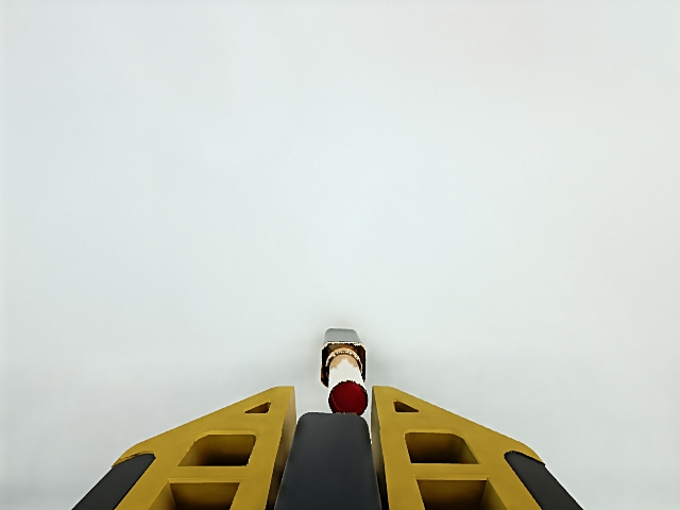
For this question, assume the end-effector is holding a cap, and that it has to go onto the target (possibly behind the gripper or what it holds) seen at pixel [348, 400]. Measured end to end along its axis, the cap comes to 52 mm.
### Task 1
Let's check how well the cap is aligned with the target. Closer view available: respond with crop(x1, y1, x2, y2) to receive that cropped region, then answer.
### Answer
crop(210, 300, 420, 510)
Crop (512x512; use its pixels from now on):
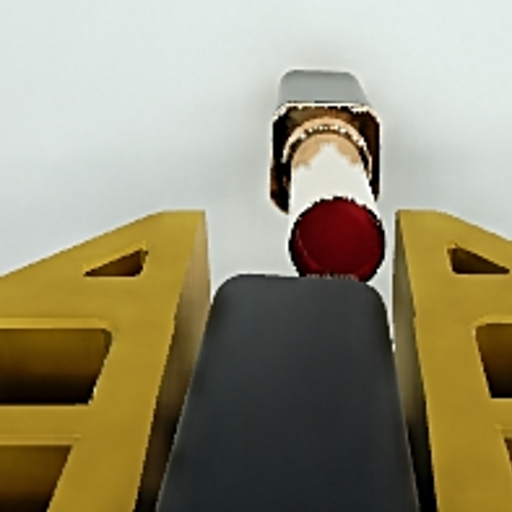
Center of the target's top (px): (337,244)
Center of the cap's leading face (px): (296,364)
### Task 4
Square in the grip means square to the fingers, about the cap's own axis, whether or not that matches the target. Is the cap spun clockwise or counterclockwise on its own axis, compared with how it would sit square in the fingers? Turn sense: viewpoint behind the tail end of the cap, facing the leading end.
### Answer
Clockwise
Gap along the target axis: 8.6 mm
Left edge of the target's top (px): (287,247)
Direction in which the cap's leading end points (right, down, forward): [0.00, 0.02, 1.00]
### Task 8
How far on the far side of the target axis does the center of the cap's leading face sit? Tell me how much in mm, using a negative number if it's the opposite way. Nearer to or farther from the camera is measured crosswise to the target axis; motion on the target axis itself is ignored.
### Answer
7.1
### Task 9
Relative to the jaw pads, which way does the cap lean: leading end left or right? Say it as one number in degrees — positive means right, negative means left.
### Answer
0
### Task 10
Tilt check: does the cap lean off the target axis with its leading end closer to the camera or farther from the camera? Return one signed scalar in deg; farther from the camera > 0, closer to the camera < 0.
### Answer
-4
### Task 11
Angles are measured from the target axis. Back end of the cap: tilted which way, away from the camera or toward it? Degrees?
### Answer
Away from the camera, 4°
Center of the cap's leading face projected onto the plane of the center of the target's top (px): (296,326)
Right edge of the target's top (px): (387,241)
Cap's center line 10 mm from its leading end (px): (292,432)
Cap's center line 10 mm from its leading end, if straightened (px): (295,422)
